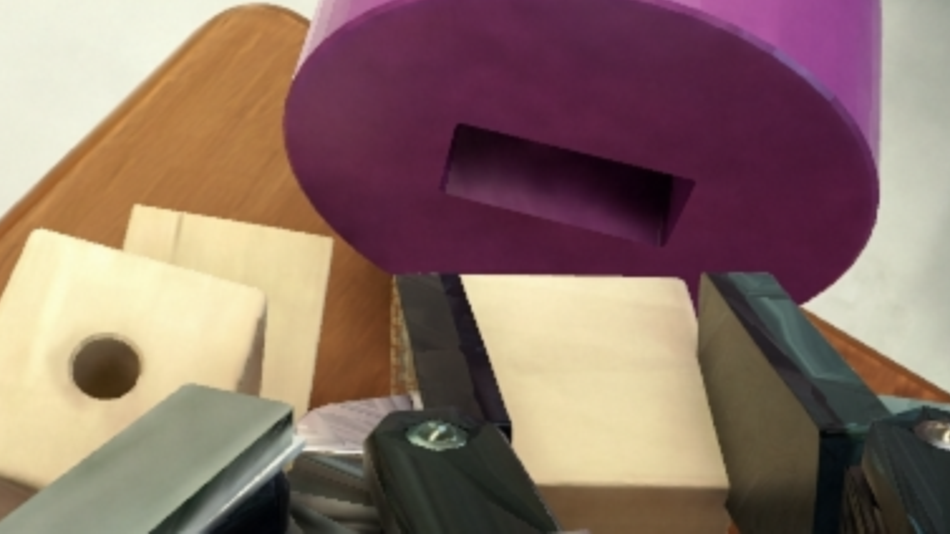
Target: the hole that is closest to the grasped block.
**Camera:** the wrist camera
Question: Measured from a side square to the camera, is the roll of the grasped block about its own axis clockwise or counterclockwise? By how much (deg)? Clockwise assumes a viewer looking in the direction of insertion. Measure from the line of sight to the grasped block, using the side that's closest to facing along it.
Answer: 14 deg clockwise
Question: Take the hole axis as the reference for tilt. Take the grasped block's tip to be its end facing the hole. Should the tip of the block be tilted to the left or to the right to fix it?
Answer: The tip should be tilted to the right.
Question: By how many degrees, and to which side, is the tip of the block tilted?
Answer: 15° to the left
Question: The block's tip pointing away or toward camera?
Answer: away
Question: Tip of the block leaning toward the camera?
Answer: No
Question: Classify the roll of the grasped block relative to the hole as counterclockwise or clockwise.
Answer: Counterclockwise
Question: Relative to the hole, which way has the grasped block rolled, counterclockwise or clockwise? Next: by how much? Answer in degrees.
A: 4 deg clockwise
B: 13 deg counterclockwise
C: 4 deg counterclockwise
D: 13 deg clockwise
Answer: C
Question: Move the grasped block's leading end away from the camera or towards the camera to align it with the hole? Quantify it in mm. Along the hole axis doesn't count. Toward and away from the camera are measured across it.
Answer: 8.0 mm away
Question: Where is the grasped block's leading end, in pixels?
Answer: (548,313)
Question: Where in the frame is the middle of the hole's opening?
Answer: (562,186)
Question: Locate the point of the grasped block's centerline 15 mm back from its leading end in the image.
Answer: (567,416)
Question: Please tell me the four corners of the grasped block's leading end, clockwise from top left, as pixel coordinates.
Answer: (429,271), (685,274), (662,353), (420,349)
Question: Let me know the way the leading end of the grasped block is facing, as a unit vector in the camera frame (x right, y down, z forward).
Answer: [0.03, -0.66, 0.75]
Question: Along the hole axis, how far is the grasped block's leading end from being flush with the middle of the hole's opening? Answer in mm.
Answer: 25.0 mm
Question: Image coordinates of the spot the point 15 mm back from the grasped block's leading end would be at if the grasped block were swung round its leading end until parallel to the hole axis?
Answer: (530,423)
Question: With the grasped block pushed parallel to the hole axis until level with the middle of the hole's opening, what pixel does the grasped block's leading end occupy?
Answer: (576,151)
